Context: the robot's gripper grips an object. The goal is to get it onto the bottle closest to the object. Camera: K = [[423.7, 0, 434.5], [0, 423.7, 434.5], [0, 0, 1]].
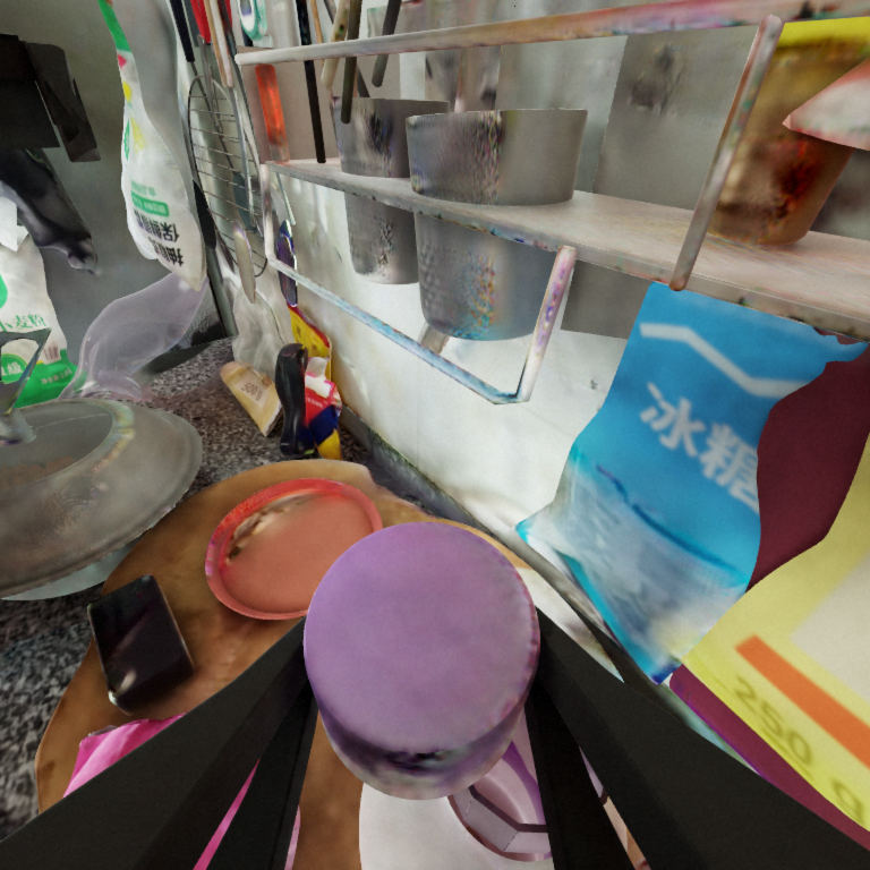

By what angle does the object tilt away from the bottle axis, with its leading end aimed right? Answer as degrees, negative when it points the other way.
-0.5
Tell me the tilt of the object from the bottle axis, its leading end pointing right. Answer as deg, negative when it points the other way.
-0.5
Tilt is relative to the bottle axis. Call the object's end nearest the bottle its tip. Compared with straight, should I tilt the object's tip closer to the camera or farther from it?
Closer to the camera.
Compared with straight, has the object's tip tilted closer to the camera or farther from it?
Farther from the camera.
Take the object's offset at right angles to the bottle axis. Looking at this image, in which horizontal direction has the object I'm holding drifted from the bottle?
To the left.
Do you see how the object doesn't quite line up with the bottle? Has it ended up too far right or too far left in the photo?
It's ended up too far left.
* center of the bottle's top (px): [529, 722]
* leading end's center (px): [421, 667]
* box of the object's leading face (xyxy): [317, 575, 523, 800]
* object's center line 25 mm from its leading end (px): [422, 619]
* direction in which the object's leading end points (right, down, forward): [-0.03, 0.75, 0.66]
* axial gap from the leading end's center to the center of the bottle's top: 15.3 mm
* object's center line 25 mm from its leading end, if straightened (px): [423, 613]
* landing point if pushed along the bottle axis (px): [420, 693]
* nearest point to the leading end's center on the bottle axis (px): [540, 697]
